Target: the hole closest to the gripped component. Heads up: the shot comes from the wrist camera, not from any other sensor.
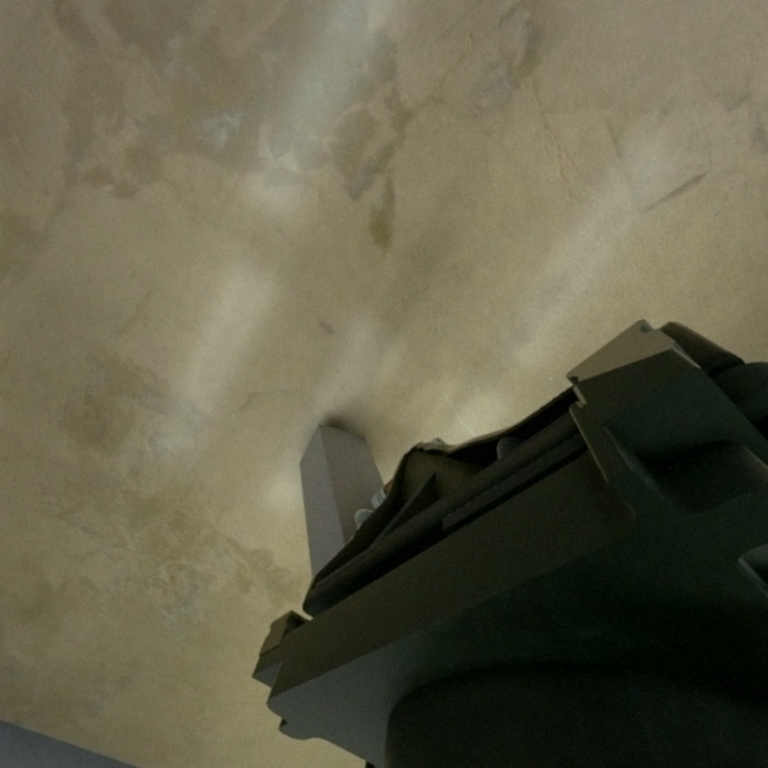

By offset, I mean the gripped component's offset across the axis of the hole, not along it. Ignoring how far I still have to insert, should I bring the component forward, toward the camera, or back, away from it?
I should bring it forward.
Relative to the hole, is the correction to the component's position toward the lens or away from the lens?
Toward the lens
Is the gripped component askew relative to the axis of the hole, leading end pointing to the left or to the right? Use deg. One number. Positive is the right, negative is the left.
-14
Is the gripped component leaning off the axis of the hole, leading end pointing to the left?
yes
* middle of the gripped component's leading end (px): (379, 506)
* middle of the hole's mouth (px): (371, 523)
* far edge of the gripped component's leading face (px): (382, 501)
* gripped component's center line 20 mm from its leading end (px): (408, 478)
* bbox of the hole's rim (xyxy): [356, 510, 386, 536]
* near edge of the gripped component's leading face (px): (376, 512)
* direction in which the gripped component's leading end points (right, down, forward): [-0.65, 0.71, 0.27]
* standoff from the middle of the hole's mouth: 4.7 mm
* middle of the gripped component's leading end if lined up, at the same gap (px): (376, 515)
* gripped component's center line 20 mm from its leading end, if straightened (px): (399, 473)
